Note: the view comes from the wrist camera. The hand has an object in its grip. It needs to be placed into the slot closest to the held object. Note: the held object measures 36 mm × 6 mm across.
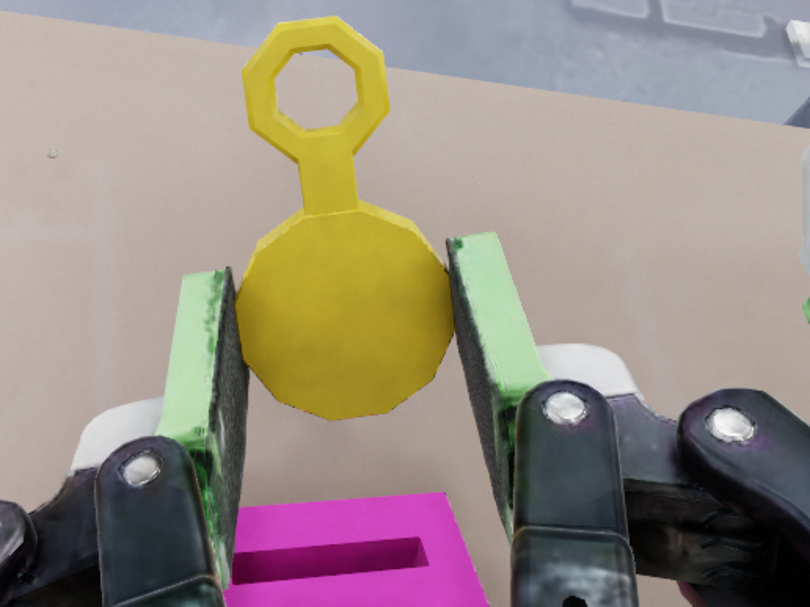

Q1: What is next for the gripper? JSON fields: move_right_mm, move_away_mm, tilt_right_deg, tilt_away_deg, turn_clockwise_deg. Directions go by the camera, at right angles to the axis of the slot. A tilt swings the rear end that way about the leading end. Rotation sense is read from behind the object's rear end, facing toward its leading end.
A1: {"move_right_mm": -0.4, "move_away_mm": -0.6, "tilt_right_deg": 16, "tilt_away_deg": -11, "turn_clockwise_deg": -10}
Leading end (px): [358, 409]
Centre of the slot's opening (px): [330, 559]
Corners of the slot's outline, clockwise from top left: [228, 553], [419, 536], [429, 566], [232, 585]
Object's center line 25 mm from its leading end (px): [340, 270]
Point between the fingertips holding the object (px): [344, 302]
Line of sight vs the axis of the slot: 42 degrees
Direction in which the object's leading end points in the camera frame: [0.12, 0.98, 0.15]
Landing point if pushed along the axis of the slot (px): [333, 557]
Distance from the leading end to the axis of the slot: 1 mm
